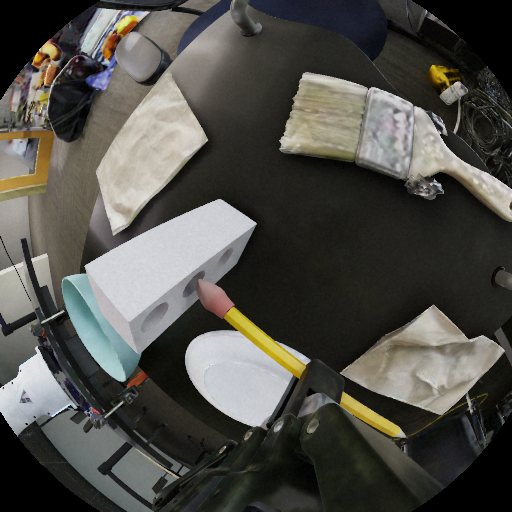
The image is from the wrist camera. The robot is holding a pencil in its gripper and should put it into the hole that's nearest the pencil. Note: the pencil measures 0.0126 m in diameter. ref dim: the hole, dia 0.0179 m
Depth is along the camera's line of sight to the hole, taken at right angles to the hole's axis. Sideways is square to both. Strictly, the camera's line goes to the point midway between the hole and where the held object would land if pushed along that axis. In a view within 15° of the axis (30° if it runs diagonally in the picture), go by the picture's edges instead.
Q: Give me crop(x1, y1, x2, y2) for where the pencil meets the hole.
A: crop(170, 250, 270, 350)
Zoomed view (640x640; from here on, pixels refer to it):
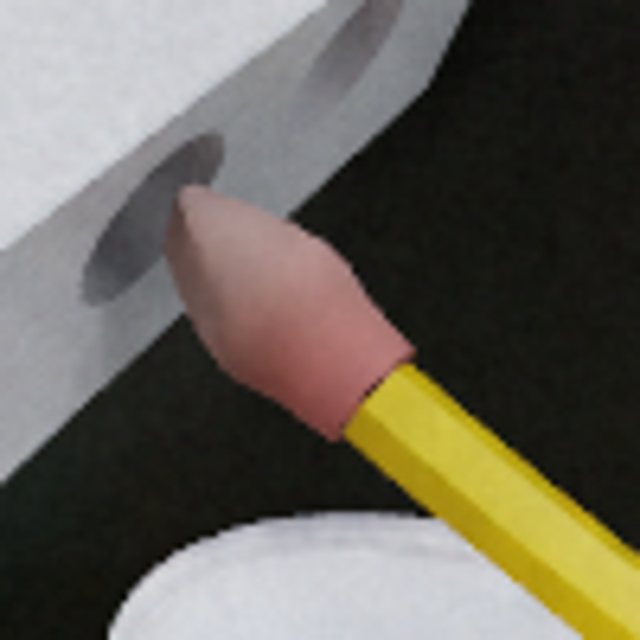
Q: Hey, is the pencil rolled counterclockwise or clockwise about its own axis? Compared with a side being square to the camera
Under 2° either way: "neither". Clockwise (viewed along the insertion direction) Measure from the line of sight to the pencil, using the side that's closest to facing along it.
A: Clockwise
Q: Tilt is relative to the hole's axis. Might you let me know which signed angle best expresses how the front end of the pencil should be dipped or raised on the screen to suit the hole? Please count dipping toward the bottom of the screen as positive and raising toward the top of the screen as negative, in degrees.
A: +4°
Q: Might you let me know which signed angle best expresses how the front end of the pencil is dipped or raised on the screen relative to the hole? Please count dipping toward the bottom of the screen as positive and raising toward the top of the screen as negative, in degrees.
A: -4°
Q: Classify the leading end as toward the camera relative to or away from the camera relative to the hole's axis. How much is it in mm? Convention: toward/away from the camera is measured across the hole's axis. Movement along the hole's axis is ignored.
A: Toward, 1.5 mm
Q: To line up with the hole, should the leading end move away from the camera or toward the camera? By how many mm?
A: Away, 1.5 mm
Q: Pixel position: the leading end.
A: [175, 212]
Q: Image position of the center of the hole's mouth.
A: [153, 220]
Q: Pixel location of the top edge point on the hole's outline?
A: [223, 135]
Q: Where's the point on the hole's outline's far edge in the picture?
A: [176, 238]
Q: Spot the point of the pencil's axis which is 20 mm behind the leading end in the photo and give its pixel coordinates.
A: [361, 384]
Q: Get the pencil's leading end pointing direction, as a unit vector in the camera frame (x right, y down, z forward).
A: [-0.76, -0.61, 0.21]
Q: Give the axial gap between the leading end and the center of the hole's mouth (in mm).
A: 1.4 mm
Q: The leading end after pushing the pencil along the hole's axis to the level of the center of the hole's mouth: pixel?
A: [162, 201]
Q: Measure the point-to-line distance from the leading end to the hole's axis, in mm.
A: 2.2 mm
